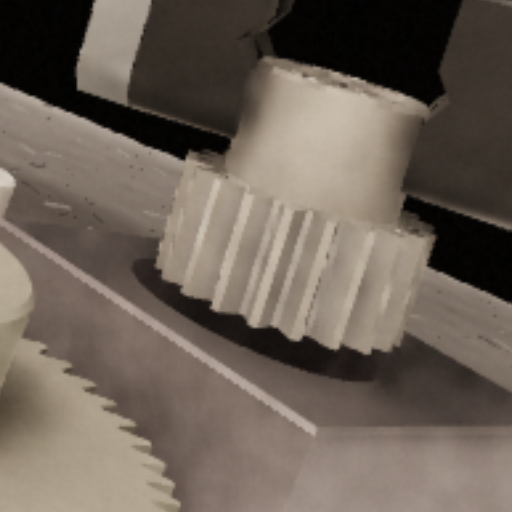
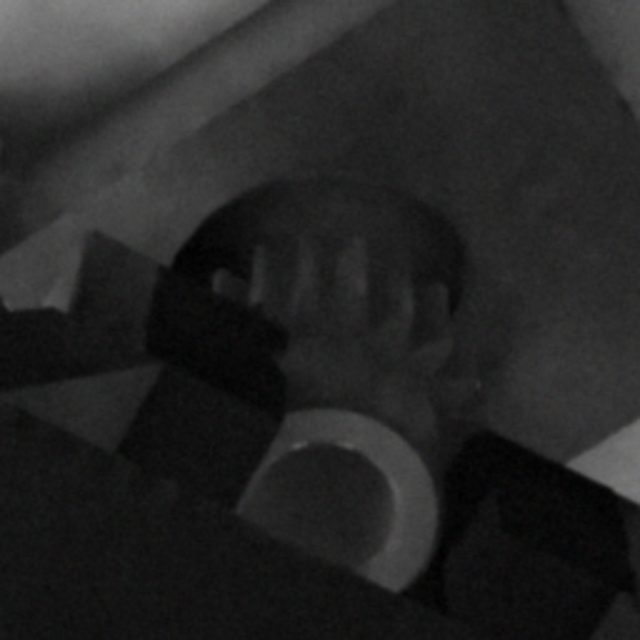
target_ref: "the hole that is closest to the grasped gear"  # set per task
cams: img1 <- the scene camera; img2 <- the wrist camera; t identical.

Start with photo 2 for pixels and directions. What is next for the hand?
Swing the grasped gear's tail end 5° right, pivoting on its leading end. Shift the grasped gear 0.7 mm right and 2.8 mm towards the camera. Then push it straight in.
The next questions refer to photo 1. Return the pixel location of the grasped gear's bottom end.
x=275, y=300
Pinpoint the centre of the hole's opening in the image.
x=254, y=316
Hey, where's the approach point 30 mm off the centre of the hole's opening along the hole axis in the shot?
x=384, y=12
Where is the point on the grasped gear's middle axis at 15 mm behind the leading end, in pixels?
x=325, y=142
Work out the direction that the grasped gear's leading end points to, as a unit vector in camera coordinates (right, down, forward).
[-0.26, 0.95, 0.16]
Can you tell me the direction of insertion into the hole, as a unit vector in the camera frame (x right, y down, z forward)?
[-0.36, 0.92, 0.15]
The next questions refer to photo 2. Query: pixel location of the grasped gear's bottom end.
x=323, y=382
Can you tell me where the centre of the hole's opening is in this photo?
x=321, y=329
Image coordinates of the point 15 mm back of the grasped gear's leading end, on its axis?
x=323, y=475
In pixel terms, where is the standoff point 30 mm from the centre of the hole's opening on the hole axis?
x=367, y=527
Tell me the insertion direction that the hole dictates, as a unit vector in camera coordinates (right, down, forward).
[-0.08, -0.29, 0.95]
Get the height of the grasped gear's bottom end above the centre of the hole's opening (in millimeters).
2.8
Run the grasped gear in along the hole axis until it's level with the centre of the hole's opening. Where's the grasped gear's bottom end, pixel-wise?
x=320, y=365
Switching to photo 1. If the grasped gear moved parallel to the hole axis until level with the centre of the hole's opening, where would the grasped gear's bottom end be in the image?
x=263, y=328
